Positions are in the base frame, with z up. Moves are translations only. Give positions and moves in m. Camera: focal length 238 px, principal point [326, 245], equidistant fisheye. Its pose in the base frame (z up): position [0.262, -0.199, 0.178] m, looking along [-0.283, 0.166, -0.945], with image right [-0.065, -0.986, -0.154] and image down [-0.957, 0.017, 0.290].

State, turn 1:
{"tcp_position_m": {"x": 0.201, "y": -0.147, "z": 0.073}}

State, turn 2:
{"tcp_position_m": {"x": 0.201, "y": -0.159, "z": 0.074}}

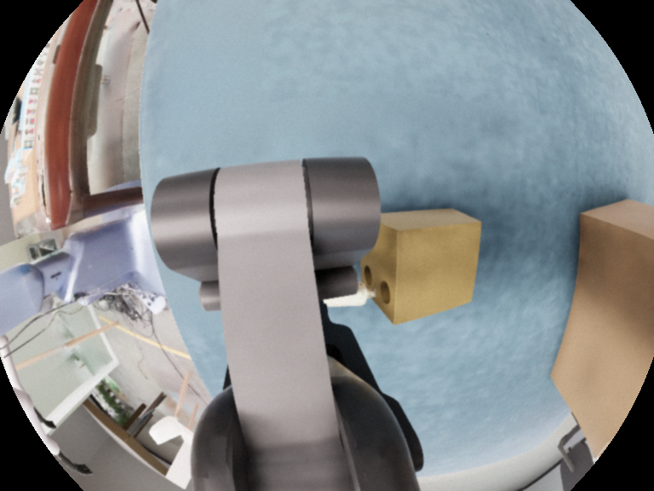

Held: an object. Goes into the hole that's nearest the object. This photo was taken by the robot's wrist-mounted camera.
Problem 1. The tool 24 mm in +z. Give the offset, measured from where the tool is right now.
{"x": 0.000, "y": 0.000, "z": 0.024}

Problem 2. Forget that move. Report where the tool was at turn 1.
{"x": 0.201, "y": -0.147, "z": 0.073}
